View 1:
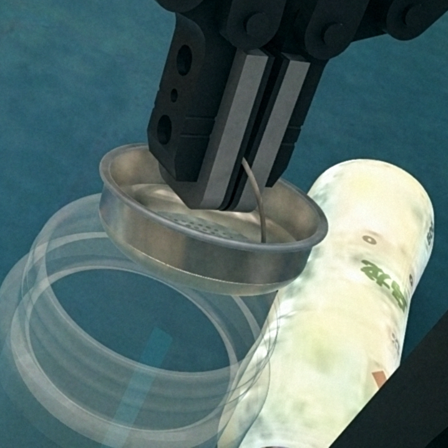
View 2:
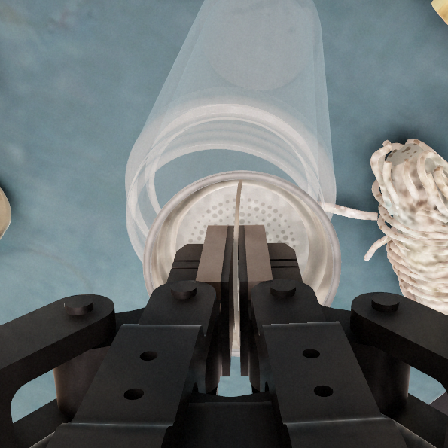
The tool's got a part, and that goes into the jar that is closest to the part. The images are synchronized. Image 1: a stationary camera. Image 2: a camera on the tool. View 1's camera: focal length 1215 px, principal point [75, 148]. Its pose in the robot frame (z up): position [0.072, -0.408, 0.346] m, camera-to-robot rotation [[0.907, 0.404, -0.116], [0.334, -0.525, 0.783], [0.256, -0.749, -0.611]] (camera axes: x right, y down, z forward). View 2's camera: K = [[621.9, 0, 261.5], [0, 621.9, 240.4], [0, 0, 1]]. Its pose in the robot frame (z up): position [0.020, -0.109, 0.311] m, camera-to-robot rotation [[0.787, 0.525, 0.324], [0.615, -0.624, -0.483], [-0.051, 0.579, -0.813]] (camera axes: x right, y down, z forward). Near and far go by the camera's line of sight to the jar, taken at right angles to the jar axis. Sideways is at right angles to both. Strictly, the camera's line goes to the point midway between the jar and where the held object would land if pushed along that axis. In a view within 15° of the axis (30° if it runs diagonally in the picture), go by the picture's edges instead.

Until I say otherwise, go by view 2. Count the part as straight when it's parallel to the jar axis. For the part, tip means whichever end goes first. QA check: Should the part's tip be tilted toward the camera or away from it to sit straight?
The tip should be tilted 18° toward the camera.
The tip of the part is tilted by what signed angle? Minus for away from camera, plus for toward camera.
-18°
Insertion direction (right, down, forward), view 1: [-0.26, 0.75, 0.61]
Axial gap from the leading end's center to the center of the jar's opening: 8 mm
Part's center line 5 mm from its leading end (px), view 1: [202, 231]
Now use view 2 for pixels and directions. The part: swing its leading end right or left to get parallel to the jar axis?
Right
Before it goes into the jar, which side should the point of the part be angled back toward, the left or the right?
It should be angled back toward the right.
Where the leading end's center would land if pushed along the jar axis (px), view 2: [244, 233]
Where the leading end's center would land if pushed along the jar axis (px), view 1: [184, 277]
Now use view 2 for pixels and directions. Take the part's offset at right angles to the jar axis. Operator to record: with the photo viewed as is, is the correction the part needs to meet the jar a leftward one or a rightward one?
Leftward
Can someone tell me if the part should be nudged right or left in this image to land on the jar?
It should be nudged left.
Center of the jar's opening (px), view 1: [159, 277]
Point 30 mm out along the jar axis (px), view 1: [202, 180]
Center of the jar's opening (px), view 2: [223, 231]
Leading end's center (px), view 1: [196, 251]
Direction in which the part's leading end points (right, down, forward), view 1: [-0.23, 0.91, 0.35]
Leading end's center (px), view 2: [242, 249]
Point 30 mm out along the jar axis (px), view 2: [211, 298]
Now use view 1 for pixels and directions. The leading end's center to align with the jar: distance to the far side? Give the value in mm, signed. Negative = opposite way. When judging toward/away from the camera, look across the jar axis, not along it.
-3
